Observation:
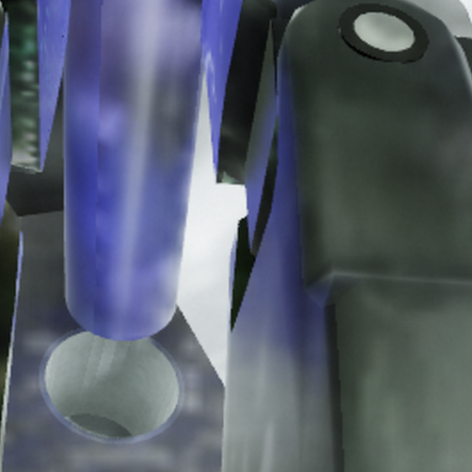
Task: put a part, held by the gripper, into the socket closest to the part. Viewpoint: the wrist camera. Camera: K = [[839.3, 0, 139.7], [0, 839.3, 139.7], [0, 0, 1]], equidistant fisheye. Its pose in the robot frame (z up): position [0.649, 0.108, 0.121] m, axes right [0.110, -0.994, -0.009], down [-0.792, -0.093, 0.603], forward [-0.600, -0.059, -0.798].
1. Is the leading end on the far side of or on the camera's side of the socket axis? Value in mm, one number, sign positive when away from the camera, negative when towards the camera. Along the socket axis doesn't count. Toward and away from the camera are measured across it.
10.8
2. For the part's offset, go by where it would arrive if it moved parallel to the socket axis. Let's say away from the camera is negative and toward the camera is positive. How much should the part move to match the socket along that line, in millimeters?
+10.8 mm
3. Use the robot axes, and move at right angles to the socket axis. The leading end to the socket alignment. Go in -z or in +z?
+z
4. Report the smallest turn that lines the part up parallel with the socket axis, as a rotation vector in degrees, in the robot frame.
[0, 2, -9]
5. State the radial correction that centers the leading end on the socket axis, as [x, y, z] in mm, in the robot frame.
[0.0, -0.2, 11.1]
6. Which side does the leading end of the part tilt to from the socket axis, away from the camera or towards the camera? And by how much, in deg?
away, 3°
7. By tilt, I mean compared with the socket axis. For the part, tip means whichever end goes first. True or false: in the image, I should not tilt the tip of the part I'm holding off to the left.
False
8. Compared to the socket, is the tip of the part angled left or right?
Right.
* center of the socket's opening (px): (112, 381)
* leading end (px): (121, 298)
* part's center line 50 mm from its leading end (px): (128, 23)
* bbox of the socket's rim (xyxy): [45, 329, 178, 438]
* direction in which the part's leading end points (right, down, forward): [-0.03, 0.78, 0.62]
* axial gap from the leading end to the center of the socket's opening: 7.3 mm
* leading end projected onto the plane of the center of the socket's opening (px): (113, 327)
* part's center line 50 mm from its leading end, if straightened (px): (194, 24)
